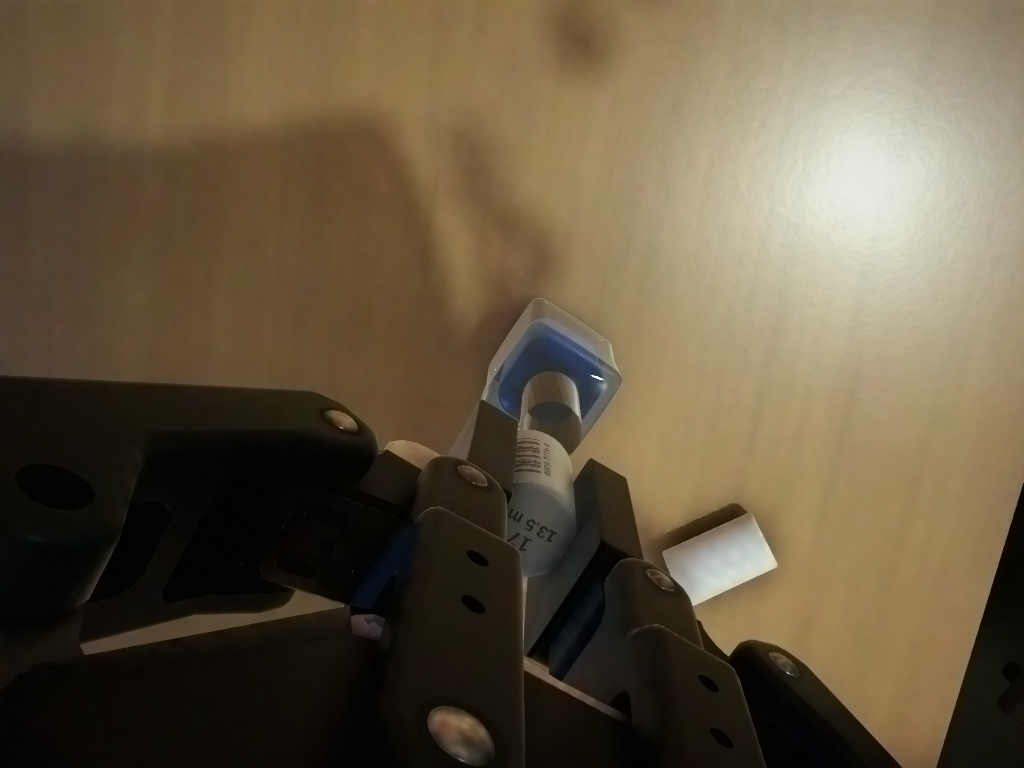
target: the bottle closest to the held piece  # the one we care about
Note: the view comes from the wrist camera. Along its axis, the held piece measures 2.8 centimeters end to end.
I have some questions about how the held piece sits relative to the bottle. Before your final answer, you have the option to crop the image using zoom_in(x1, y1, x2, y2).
zoom_in(420, 310, 660, 550)
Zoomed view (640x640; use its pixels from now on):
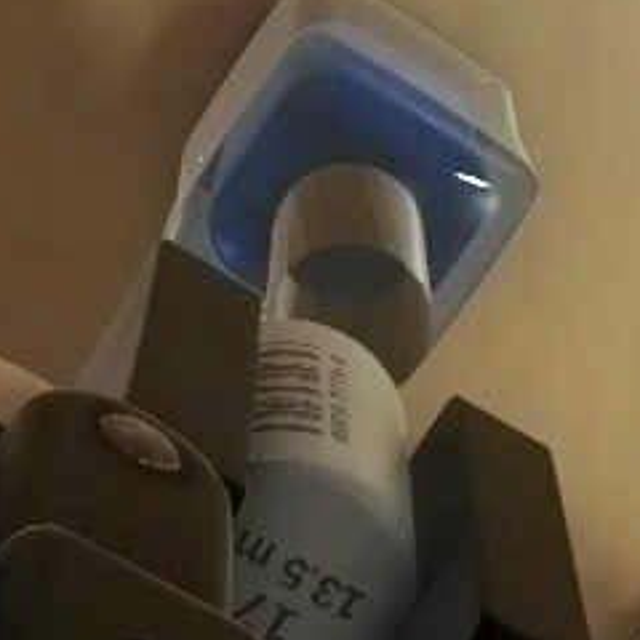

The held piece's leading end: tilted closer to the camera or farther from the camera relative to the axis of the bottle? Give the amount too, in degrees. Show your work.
If it were straight, the held piece would be seen about 21° from end-on
It's seen about 20° from end-on
Its tail end leans 21 - 20 = 1° closer to the camera, so its leading end points farther from the camera
So: 1 degree farther

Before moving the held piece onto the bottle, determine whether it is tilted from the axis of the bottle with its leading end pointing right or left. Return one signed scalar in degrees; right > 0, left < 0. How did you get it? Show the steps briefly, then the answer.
Leading end at (284, 433)
20 mm back along its center line: (281, 542)
If it were straight, that would be at (277, 546)
The difference has a component of 3.9 px right
At about 15.88 px/mm, that's 3.9 / 15.88 = 0.2 mm
Its tail end leans asin(0.2 / 20) = 1° that way, so its leading end points left
So: -1

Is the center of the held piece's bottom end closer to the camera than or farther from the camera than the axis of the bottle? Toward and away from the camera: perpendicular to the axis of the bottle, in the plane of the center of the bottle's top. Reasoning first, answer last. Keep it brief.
Leading end at (284, 433), bottle at (348, 322)
Gap along the axis ≈ 19.6 mm
Pushed straight on, it lands at (290, 345)
Its miss has a component of 23.8 px farther from the camera
Scale that way ≈ 12.1 px/mm
Offset = 23.8 / 12.1 = 2.0 mm
So: Farther

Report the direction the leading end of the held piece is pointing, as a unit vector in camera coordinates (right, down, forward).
[0.03, -0.25, 0.97]

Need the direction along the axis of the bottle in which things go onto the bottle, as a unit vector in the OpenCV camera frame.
[0.04, -0.26, 0.96]

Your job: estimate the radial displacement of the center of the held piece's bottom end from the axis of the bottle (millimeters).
5.0
